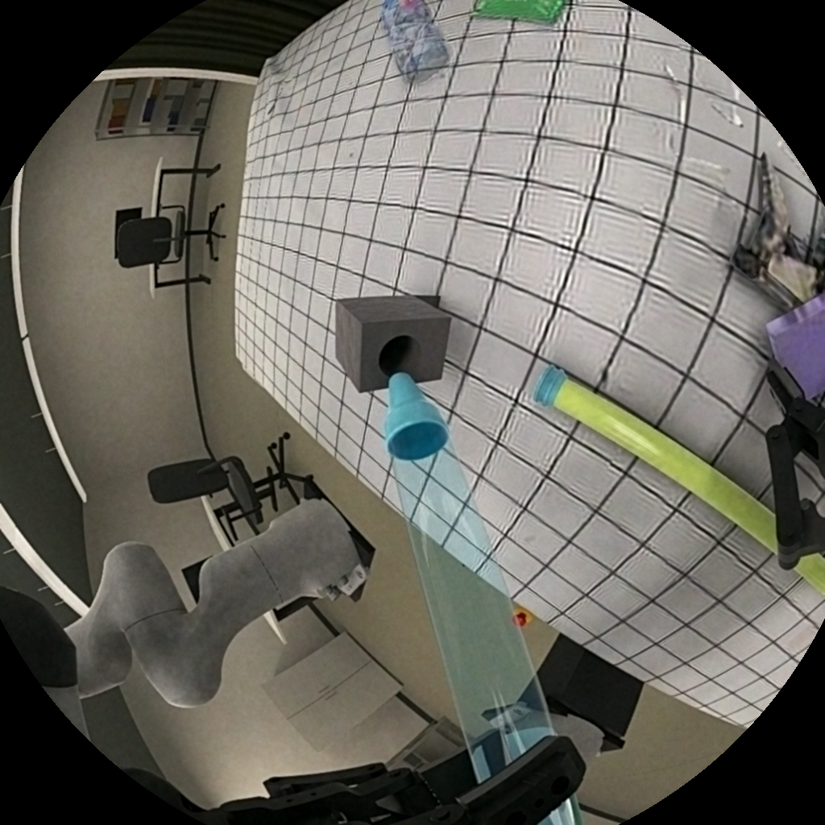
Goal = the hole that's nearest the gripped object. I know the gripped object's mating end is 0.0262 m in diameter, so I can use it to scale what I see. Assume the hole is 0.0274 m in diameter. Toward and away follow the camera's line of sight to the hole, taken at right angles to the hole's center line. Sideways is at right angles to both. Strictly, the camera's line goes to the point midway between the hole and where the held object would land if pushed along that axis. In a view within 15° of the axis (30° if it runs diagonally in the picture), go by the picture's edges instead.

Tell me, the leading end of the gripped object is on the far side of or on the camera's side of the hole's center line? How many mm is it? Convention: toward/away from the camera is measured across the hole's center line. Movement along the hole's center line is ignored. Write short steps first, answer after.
Leading end at (399, 380), hole at (400, 357)
Gap along the axis ≈ 8.6 mm
Pushed straight in, it lands at (393, 373)
Its miss has a component of 6.7 px away from the camera
Scale that way ≈ 1.36 px/mm
Offset = 6.7 / 1.36 = 4.9 mm
Answer: far side, 4.9 mm
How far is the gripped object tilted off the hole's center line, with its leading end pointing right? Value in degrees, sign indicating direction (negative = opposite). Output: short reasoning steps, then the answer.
Leading end at (399, 380)
50 mm back along its center line: (421, 449)
If it were straight, that would be at (446, 431)
The difference has a component of 31.2 px left
At about 2.15 px/mm, that's 31.2 / 2.15 = 14.5 mm
Its rear end leans asin(14.5 / 50) = 17° that way, so its leading end points right
Answer: 17
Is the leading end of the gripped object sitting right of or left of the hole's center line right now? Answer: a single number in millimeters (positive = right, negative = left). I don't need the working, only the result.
-9.5
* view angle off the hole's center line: 36°
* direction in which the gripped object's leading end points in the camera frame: [-0.23, -0.72, 0.66]
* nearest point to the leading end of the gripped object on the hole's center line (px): (407, 363)
